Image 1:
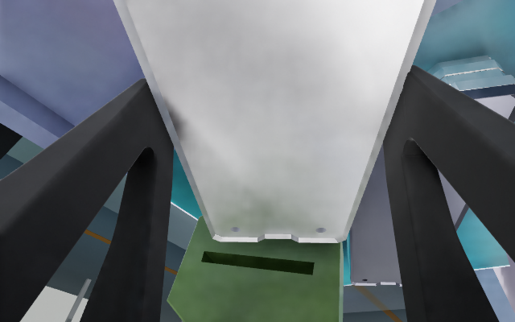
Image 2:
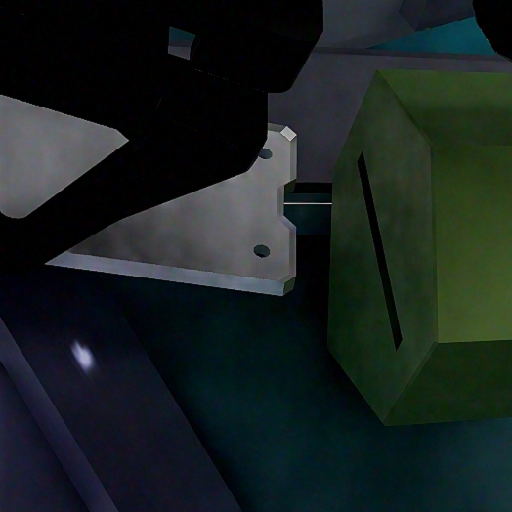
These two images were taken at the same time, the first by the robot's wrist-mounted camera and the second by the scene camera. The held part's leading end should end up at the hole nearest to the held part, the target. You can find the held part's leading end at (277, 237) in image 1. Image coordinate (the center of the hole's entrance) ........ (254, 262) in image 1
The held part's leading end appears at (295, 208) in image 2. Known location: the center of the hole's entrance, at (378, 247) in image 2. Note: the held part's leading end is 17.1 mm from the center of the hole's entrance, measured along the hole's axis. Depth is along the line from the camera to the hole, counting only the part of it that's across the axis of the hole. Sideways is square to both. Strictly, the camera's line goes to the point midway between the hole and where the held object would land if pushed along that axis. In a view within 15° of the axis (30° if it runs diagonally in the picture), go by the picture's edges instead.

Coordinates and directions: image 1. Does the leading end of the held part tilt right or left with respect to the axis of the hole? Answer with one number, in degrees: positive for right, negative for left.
-9
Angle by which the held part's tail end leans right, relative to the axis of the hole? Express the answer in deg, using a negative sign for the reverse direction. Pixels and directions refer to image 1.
9
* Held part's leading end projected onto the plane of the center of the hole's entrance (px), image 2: (363, 208)
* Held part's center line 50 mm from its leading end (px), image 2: (80, 175)
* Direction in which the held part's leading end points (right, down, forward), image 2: [0.95, 0.15, 0.29]
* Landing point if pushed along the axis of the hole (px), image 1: (285, 255)
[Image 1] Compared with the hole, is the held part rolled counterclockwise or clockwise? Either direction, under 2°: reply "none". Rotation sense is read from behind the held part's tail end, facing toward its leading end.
Counterclockwise
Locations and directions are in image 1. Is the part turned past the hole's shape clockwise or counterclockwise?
counterclockwise
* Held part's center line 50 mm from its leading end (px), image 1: (275, 151)
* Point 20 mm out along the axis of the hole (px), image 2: (296, 248)
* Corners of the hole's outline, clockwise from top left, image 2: (362, 149), (402, 340), (396, 351), (356, 161)
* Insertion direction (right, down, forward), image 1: [0.26, 0.66, 0.70]
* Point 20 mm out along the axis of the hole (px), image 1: (241, 241)
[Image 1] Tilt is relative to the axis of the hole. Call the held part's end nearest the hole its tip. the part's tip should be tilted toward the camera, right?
yes
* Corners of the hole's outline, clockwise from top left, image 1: (204, 251), (314, 262), (313, 275), (200, 261)
